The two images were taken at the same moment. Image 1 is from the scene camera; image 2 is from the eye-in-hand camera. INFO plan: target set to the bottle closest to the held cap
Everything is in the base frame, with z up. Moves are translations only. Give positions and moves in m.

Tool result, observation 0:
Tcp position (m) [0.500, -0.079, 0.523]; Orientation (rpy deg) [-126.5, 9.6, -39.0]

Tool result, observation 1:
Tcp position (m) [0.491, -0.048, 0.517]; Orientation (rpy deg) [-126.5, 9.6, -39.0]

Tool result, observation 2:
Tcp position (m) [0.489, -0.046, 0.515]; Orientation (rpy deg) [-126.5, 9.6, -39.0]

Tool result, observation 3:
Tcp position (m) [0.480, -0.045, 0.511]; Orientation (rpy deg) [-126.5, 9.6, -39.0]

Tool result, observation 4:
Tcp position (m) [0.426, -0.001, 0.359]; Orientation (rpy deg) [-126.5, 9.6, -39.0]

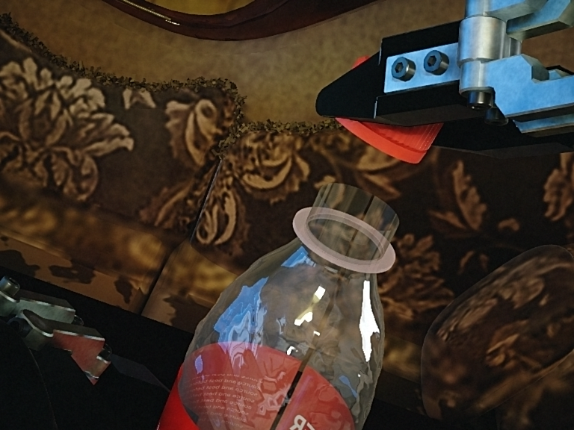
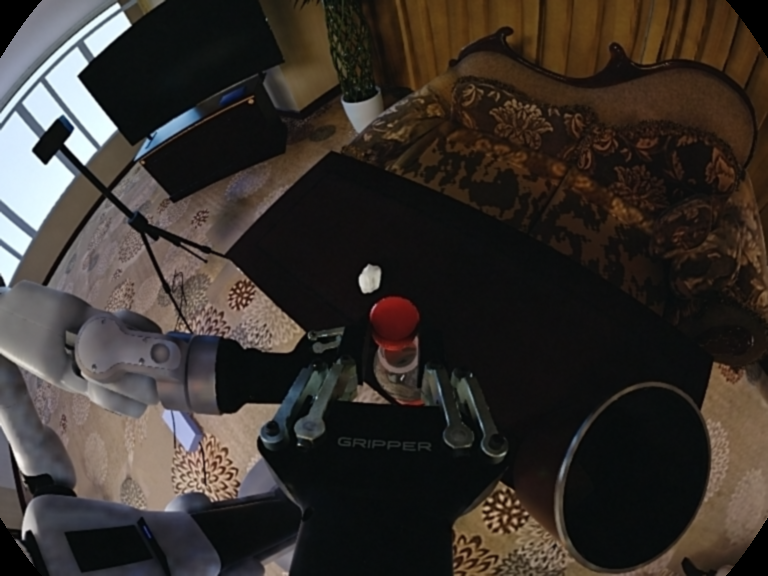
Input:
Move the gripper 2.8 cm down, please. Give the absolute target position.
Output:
[0.426, -0.001, 0.331]
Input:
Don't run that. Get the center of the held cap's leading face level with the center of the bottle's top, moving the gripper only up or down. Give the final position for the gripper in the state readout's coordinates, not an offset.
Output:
[0.426, -0.001, 0.328]
